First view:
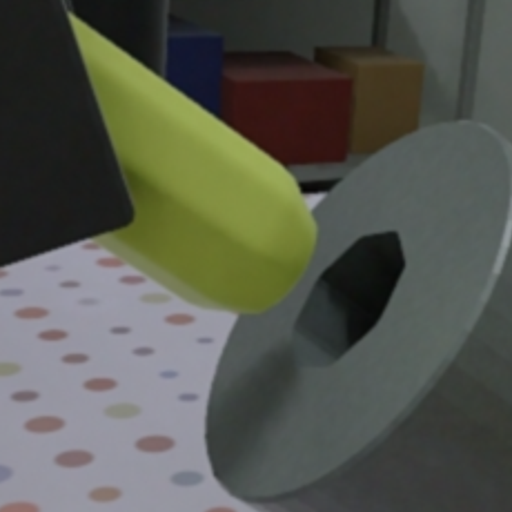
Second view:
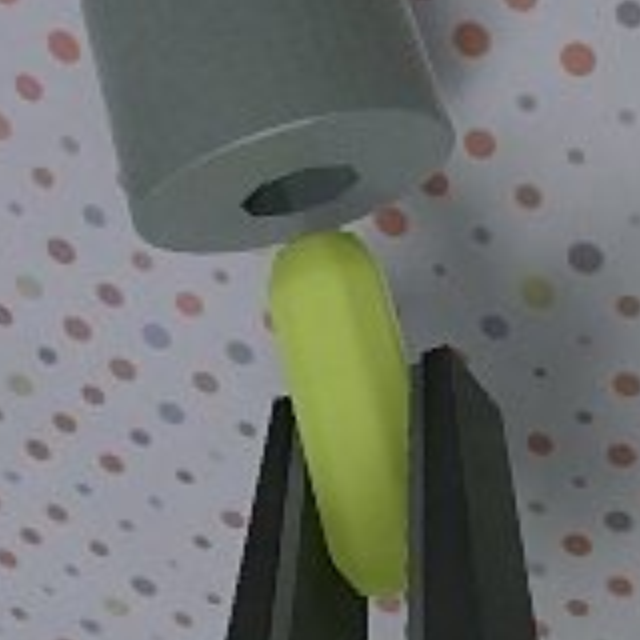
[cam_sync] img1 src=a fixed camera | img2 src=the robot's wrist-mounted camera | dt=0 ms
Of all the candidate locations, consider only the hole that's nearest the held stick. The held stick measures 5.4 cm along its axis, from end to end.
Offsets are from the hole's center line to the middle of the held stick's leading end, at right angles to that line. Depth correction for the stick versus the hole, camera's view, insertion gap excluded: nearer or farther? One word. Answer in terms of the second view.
nearer

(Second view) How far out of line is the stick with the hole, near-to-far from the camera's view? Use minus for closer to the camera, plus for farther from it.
+2 mm

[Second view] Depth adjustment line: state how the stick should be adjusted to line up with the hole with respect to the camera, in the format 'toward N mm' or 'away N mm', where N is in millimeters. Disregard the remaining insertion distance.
toward 2 mm

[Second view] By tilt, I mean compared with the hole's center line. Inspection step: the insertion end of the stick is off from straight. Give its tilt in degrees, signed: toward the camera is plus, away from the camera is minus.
3°

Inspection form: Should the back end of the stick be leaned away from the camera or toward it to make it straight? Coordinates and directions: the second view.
The back end should be leaned 3° toward the camera.

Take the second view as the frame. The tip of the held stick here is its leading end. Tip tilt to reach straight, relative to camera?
3° away from the camera.

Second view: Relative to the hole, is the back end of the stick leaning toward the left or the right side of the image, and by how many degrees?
Toward the left side, 2 degrees
